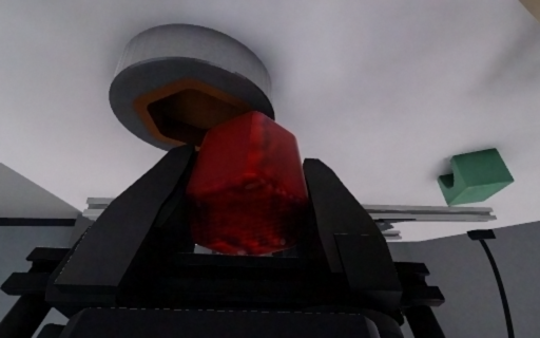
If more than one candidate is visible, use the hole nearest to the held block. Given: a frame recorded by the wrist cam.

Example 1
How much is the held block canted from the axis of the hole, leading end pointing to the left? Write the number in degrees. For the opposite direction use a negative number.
-7
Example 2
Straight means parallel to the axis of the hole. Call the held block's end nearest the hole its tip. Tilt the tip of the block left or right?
Left
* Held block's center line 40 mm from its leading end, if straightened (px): (252, 244)
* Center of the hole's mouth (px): (199, 123)
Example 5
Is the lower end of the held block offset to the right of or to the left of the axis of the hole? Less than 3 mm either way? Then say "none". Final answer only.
Right
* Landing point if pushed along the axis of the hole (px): (251, 125)
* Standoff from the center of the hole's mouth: 15.9 mm
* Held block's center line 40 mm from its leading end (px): (245, 223)
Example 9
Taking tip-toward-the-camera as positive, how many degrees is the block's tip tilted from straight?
-26 degrees
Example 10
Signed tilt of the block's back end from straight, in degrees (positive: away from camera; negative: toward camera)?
-26°
